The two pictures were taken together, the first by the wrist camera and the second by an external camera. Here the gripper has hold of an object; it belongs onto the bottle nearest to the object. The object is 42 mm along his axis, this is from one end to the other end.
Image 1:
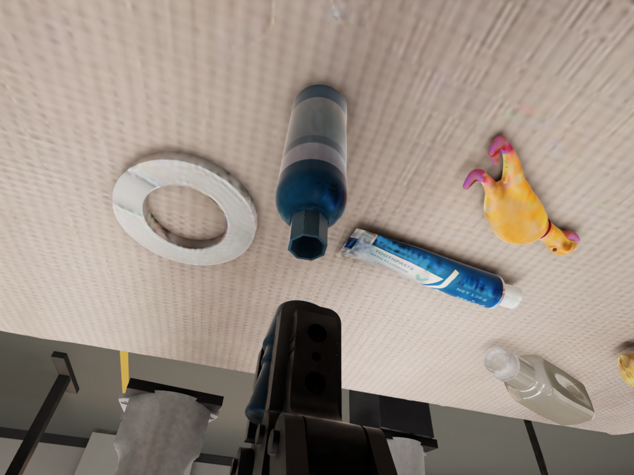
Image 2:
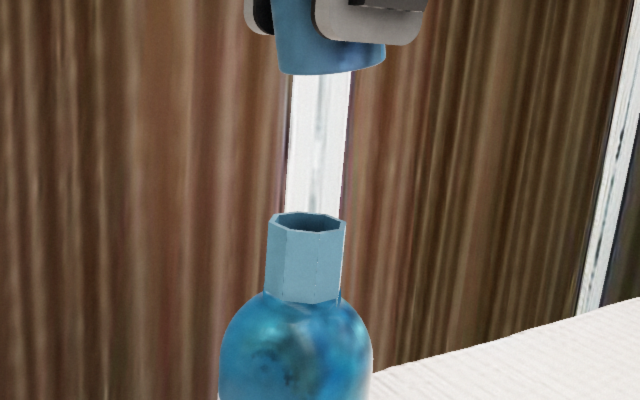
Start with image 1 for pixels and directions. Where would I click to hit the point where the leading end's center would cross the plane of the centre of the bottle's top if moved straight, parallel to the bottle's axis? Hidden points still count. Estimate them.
(310, 251)

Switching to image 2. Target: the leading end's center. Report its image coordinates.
(332, 65)

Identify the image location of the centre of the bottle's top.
(307, 221)

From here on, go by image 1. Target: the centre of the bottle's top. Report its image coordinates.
(307, 247)

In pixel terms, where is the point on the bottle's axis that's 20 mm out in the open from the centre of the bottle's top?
(304, 282)

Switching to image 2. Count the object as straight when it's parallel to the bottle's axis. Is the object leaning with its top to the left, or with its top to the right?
Top to the left

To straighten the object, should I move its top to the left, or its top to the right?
Top to the right

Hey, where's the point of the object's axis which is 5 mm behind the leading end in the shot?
(330, 42)

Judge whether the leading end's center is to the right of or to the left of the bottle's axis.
Right

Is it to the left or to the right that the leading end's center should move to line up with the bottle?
Left

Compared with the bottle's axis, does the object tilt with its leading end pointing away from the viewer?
Yes

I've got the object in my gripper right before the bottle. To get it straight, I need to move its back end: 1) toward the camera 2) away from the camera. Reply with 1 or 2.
2

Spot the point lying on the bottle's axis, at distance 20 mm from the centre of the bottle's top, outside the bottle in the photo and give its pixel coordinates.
(314, 137)

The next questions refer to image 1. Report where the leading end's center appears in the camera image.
(304, 318)

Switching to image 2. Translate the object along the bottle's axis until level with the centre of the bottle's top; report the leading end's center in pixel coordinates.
(319, 222)

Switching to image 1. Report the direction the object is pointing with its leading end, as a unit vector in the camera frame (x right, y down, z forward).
[0.24, -0.65, 0.73]
